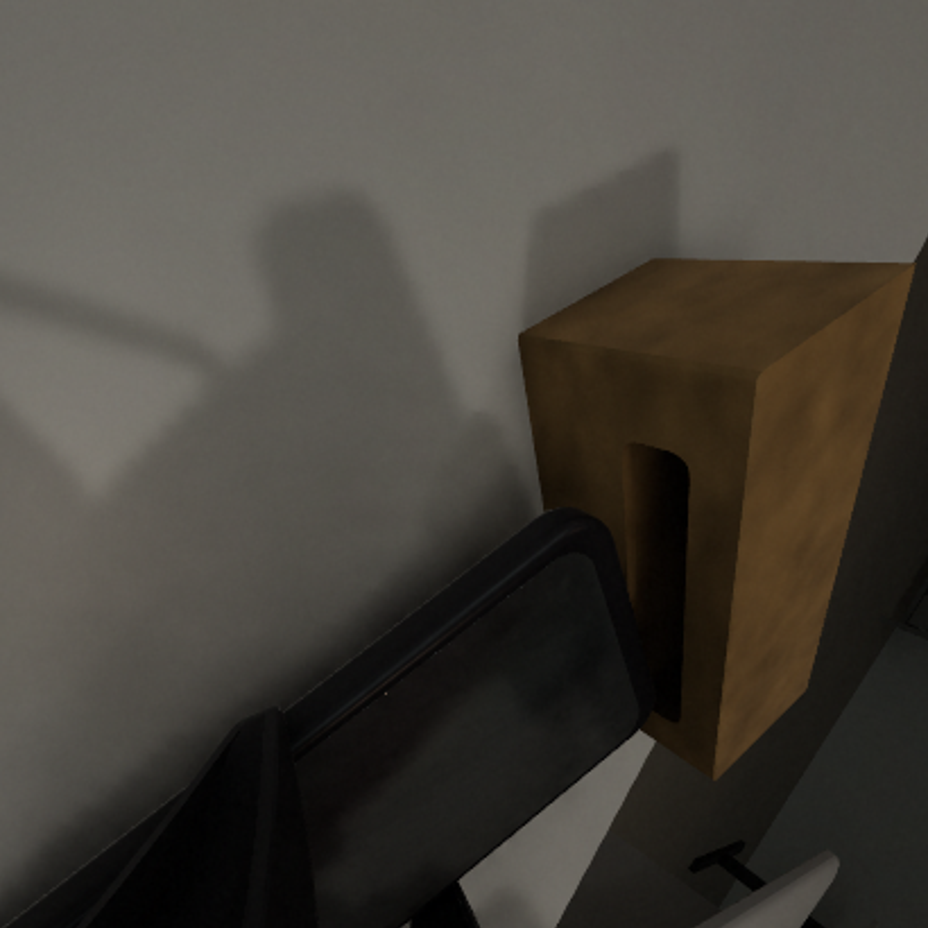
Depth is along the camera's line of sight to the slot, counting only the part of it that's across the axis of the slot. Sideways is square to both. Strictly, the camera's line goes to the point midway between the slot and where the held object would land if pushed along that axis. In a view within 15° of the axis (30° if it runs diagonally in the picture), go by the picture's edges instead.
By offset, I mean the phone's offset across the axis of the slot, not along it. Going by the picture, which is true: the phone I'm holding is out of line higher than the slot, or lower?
higher
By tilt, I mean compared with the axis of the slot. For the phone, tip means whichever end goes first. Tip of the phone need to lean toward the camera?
No
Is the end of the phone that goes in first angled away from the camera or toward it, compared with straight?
toward
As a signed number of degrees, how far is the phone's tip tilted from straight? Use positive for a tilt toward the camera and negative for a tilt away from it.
+12°
